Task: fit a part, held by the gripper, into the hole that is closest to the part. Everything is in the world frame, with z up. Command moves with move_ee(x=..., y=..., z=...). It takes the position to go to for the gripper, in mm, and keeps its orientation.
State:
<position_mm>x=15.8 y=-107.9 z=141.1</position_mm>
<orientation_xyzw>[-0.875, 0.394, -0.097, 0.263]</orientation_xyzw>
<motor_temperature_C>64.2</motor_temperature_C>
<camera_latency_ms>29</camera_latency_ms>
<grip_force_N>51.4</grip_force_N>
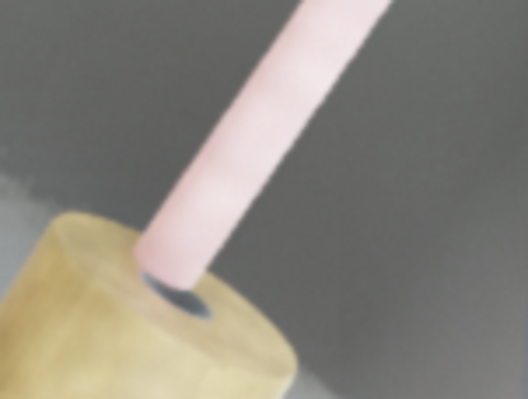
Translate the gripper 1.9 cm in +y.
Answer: move_ee(x=15.8, y=-88.9, z=141.1)
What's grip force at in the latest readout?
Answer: 51.4 N
